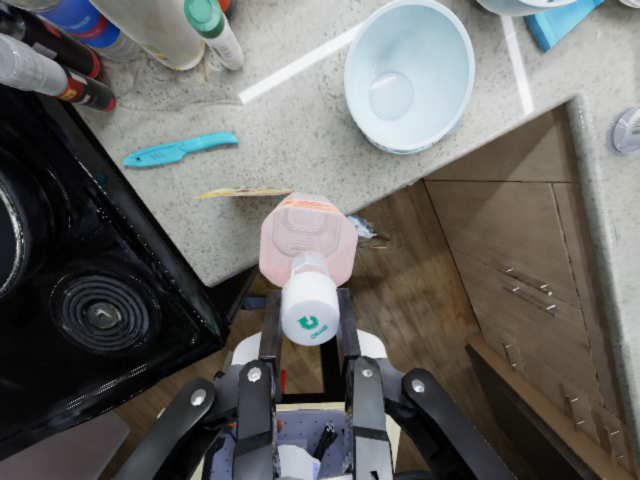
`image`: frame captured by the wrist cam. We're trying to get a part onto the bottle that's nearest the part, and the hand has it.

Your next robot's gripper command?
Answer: Tilt the part's tail end 7.5° towards the camera, pivoting on its leading end. Then push it straight on.
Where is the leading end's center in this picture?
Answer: (309, 295)
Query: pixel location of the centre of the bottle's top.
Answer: (309, 280)
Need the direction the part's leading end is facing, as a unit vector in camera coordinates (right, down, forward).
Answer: [-0.06, -0.38, 0.92]
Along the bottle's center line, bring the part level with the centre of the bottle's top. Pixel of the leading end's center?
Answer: (309, 280)
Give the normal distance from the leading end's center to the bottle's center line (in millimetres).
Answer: 0
